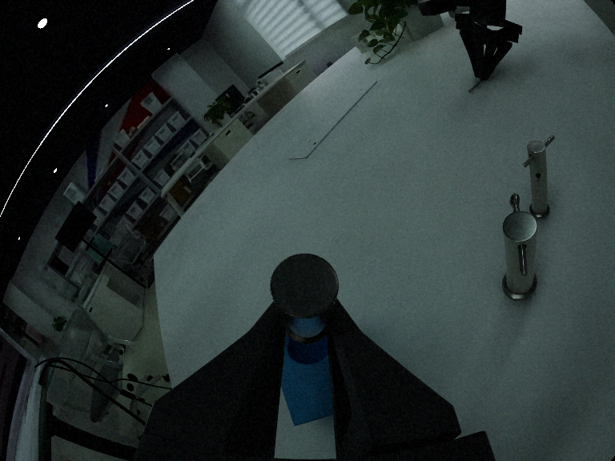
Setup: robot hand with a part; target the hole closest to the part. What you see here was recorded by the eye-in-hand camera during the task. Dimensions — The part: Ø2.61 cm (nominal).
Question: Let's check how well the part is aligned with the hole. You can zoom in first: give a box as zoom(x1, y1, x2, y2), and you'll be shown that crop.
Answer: zoom(210, 190, 400, 380)
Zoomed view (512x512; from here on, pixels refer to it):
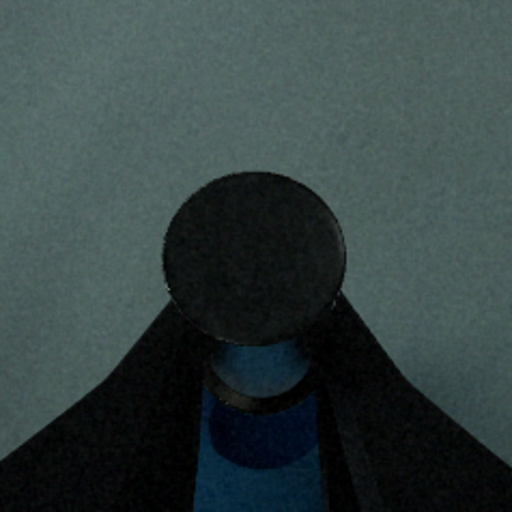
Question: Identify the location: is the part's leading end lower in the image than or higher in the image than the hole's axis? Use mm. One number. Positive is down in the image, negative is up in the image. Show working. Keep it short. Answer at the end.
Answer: Leading end at (261, 349), hole at (262, 403)
Gap along the axis ≈ 13.7 mm
Pushed straight in, it lands at (262, 364)
Its miss has a component of 38.6 px up in the image
Scale that way ≈ 4.63 px/mm
Offset = 38.6 / 4.63 = 8.3 mm
Answer: -8.3
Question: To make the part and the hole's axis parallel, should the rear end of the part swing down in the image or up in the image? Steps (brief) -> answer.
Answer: Leading end at (261, 349)
50 mm back along its center line: (256, 287)
If it were straight, that would be at (256, 253)
The difference has a component of 33.8 px down in the image
At about 7.44 px/mm, that's 33.8 / 7.44 = 4.5 mm
Its rear end leans asin(4.5 / 50) = 5° that way, so its leading end points up in the image
Answer: Up
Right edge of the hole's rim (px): (331, 402)
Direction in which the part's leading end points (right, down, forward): [0.01, 0.47, 0.88]
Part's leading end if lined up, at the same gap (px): (262, 391)
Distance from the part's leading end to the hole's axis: 8.4 mm
